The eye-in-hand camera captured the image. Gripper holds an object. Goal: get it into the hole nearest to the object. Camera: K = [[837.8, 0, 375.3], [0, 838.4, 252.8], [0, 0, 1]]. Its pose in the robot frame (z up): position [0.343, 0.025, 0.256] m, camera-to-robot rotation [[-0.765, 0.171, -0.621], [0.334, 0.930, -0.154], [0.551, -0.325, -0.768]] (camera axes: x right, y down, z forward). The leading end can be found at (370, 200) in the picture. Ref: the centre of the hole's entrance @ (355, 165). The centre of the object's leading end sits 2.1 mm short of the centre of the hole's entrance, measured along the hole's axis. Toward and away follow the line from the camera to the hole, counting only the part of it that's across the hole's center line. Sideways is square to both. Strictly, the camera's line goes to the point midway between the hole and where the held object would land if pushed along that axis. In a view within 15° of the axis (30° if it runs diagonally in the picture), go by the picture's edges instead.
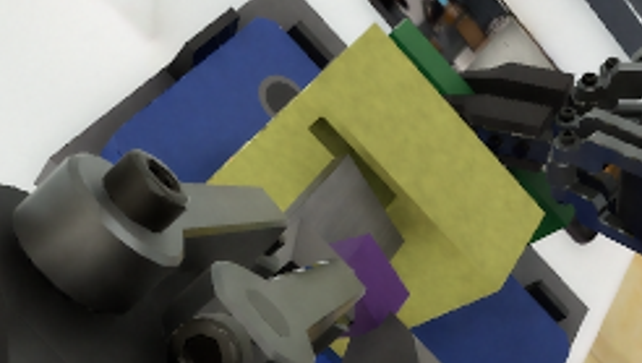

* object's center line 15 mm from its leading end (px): (340, 236)
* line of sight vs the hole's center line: 48.6 deg
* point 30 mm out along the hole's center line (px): (288, 241)
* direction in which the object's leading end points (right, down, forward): [0.47, -0.61, 0.64]
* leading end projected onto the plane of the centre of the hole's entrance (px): (374, 195)
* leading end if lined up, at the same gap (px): (350, 170)
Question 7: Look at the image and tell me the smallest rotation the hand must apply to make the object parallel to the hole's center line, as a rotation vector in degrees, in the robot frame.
[-1, 2, 1]
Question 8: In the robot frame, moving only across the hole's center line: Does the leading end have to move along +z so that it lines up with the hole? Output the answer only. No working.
yes
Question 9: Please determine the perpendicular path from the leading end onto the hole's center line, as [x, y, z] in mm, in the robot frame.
[4.6, -7.5, 2.4]
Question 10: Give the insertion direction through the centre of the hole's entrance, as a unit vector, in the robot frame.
[-0.85, -0.52, 0.00]
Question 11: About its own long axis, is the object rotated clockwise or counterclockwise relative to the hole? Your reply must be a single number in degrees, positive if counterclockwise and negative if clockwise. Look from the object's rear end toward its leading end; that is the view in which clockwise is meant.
-13.7
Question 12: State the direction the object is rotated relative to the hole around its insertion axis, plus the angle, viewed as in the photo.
clockwise, 13.7°
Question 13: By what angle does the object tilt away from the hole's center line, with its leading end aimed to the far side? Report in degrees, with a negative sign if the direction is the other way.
2.1
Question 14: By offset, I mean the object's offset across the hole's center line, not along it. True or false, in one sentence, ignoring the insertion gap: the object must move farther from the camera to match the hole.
False, it must not move farther from the camera.
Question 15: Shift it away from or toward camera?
Toward
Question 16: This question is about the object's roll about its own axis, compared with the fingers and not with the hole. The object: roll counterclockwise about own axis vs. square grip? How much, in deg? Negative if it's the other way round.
-12.9
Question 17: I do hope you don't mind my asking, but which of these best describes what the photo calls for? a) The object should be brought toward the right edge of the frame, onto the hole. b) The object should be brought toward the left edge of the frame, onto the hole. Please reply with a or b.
b
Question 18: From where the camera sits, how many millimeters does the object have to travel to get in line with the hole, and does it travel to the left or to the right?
8 mm, to the left
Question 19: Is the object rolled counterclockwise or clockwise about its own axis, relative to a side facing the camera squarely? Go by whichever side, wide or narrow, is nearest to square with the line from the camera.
clockwise
